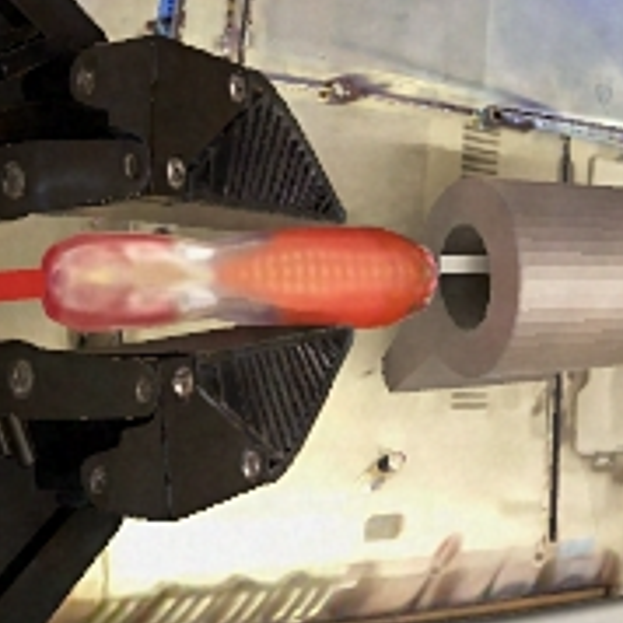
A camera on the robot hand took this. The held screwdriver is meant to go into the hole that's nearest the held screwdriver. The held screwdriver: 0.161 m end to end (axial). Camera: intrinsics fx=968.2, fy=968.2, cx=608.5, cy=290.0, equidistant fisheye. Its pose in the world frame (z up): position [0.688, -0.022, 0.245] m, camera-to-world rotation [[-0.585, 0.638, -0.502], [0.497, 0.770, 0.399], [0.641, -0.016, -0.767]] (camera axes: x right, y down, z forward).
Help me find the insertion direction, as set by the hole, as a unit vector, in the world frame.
[-0.78, 0.63, 0.00]
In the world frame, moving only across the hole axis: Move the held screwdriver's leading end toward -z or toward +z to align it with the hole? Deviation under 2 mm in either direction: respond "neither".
+z
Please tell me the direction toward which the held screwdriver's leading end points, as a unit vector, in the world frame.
[-0.79, 0.62, 0.00]
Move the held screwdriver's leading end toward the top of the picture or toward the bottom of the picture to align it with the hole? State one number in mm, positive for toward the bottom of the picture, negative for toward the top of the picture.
+0.6
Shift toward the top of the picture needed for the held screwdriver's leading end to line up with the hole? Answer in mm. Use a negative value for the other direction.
-0.6
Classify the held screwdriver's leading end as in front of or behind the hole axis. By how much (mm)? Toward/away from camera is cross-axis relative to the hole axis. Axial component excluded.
behind, 8.0 mm
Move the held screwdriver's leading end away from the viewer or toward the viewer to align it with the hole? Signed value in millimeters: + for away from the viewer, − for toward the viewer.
-8.0
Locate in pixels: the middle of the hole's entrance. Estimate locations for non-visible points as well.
(464, 277)
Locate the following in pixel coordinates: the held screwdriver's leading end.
(426, 275)
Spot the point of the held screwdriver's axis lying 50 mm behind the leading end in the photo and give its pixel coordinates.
(223, 280)
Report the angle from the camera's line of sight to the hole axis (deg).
59 degrees
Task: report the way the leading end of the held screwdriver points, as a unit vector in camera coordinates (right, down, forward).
[0.77, -0.03, 0.64]
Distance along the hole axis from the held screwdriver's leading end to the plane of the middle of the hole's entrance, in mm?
5.5 mm
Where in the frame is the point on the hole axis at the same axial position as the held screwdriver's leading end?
(443, 277)
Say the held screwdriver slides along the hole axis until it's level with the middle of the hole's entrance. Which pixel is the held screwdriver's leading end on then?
(446, 275)
